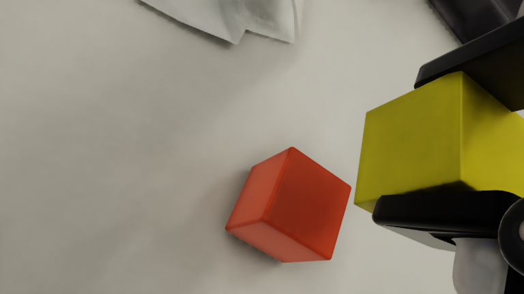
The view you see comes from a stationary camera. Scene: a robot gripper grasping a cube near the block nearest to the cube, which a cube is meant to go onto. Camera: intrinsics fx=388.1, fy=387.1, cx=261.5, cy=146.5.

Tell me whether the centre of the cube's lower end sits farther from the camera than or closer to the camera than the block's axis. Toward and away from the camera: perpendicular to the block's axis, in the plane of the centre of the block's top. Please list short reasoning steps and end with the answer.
Leading end at (396, 177), block at (312, 201)
Gap along the axis ≈ 30.4 mm
Pushed straight on, it lands at (329, 196)
Its miss has a component of 17.9 px farther from the camera
Scale that way ≈ 2.21 px/mm
Offset = 17.9 / 2.21 = 8.1 mm
So: Farther
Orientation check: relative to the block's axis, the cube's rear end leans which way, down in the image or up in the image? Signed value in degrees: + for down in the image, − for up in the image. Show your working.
Leading end at (396, 177)
20 mm back along its center line: (461, 159)
If it were straight, that would be at (459, 158)
The difference has a component of 1.3 px down in the image
At about 4.1 px/mm, that's 1.3 / 4.1 = 0.3 mm
Its rear end leans asin(0.3 / 20) = 1° that way, so its leading end points up in the image
So: +1
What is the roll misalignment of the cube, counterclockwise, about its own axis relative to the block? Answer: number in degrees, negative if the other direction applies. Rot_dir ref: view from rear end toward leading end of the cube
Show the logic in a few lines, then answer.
Across its leading end, its midline runs from (392, 225) to (400, 134)
Matched to the block, that would run from (387, 221) to (404, 137)
So it's rolled about 8° counterclockwise
So: +8
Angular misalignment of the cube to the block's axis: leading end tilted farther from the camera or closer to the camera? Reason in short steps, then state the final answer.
If it were straight, the cube would be seen about 51° from end-on
It's seen about 53° from end-on
Its rear end leans 53 - 51 = 2° farther from the camera, so its leading end points closer to the camera
So: Closer
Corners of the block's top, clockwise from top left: (292, 143), (353, 186), (332, 261), (262, 219)
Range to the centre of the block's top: 13.5 cm
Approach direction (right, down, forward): [-0.50, 0.29, 0.82]
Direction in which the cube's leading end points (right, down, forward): [-0.53, 0.28, 0.80]
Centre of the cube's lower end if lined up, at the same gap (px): (378, 182)
